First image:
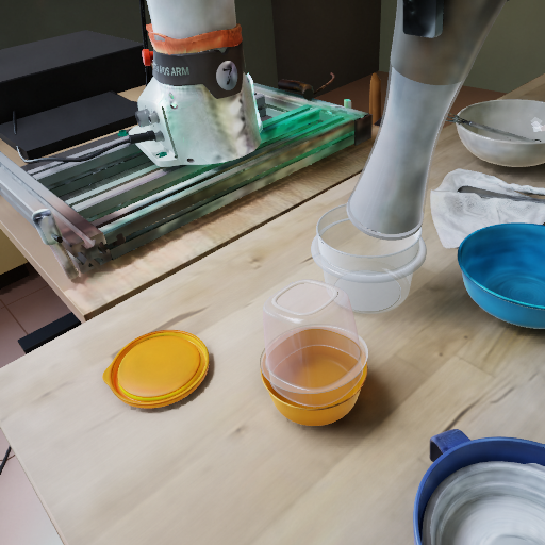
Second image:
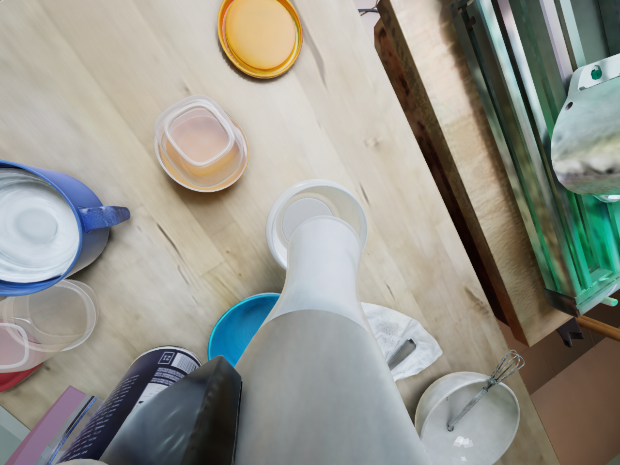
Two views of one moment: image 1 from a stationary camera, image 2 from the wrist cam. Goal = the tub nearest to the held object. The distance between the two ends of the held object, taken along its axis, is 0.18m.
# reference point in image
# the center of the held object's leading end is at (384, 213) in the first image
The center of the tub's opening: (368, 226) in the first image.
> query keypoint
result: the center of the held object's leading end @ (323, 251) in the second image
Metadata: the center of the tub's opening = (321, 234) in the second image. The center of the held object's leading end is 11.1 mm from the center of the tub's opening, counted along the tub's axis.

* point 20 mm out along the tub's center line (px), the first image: (368, 205)
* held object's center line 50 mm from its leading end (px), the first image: (399, 163)
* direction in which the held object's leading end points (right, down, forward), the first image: [-0.05, 0.63, 0.77]
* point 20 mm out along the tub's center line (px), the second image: (327, 238)
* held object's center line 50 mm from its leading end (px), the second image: (321, 277)
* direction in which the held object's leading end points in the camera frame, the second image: [0.08, -0.25, 0.96]
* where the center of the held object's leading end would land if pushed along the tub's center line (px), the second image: (320, 248)
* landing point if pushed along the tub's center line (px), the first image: (383, 224)
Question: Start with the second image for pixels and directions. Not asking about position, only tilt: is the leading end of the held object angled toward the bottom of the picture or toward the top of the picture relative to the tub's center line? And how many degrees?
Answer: up, 5°
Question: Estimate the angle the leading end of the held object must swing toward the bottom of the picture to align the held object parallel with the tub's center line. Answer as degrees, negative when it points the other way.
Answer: 5
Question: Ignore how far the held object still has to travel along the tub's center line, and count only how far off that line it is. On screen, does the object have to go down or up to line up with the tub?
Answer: Up
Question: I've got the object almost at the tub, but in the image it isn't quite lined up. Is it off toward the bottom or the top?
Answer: bottom
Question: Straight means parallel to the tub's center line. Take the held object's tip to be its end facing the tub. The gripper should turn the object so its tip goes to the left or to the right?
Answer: So the tip goes to the left.
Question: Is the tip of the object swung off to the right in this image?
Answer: Yes.
